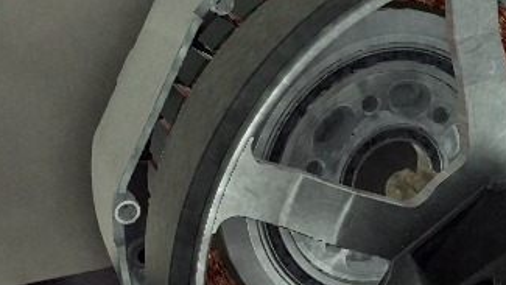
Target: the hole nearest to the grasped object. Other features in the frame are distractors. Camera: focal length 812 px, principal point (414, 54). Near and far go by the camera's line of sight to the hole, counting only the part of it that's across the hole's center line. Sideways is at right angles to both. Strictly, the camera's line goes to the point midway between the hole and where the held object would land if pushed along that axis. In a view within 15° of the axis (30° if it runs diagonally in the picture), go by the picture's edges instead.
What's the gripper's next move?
Move the grasped object 5 mm away from the camera. Then guide it straight in.
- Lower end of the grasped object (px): (401, 187)
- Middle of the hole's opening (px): (393, 181)
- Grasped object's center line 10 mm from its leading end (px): (431, 209)
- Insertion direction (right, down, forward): [-0.48, -0.21, 0.85]
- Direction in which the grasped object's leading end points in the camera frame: [-0.47, -0.20, 0.86]
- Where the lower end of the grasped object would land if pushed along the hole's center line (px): (376, 168)
